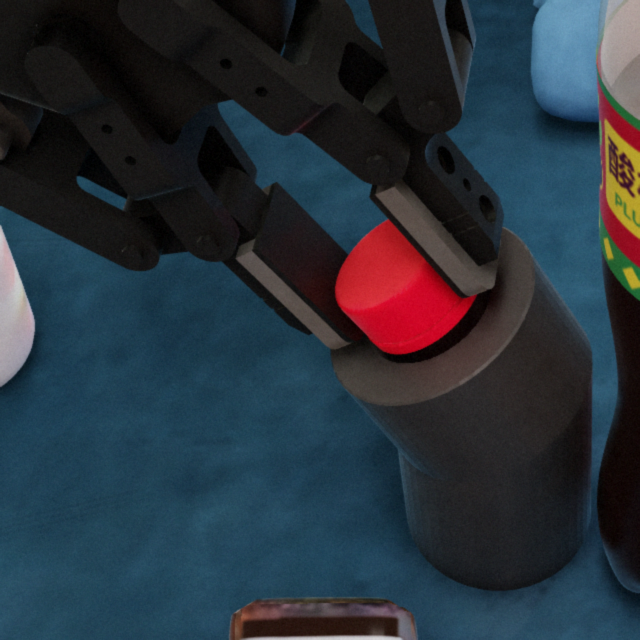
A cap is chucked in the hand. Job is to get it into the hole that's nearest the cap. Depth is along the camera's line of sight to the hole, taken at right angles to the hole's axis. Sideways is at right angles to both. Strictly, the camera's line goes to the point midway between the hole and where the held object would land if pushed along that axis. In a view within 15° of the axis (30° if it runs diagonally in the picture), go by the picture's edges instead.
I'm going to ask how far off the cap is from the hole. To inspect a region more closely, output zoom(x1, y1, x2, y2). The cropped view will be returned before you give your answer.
zoom(320, 160, 590, 430)
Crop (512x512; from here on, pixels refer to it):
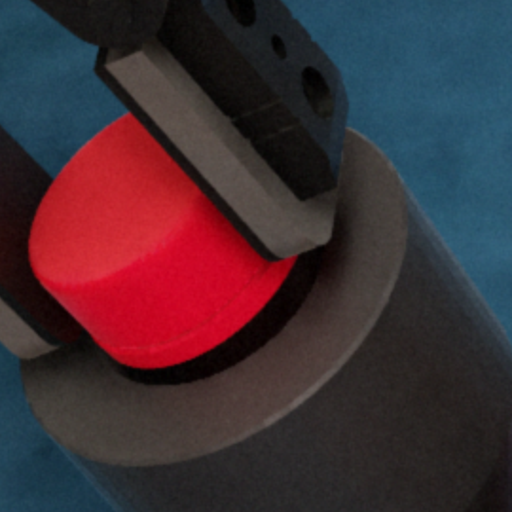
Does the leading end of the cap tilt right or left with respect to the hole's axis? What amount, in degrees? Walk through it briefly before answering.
Leading end at [202, 268]
10 mm back along its center line: [155, 218]
If it were straight, that would be at [163, 219]
The difference has a component of 6.4 px left
At about 8.25 px/mm, that's 6.4 / 8.25 = 0.8 mm
Its back end leans asin(0.8 / 10) = 5° that way, so its leading end points right
Answer: right, 5 deg
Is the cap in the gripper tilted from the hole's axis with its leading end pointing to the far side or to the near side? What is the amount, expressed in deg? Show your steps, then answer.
If it were straight, the cap would be seen about 50° from end-on
It's seen about 56° from end-on
Its back end leans 56 - 50 = 6° to the far side, so its leading end points to the near side
Answer: near side, 6 deg
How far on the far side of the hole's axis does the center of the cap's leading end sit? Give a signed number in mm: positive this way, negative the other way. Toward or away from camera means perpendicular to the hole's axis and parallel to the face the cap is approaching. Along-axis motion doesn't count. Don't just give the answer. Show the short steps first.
Leading end at [202, 268], hole at [205, 282]
Gap along the axis ≈ 3.2 mm
Pushed straight in, it lands at [214, 284]
Its miss has a component of 7.2 px to the near side
Scale that way ≈ 5.23 px/mm
Offset = 7.2 / 5.23 = 1.4 mm
Answer: -1.4
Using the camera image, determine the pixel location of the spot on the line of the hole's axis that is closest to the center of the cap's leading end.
[193, 266]
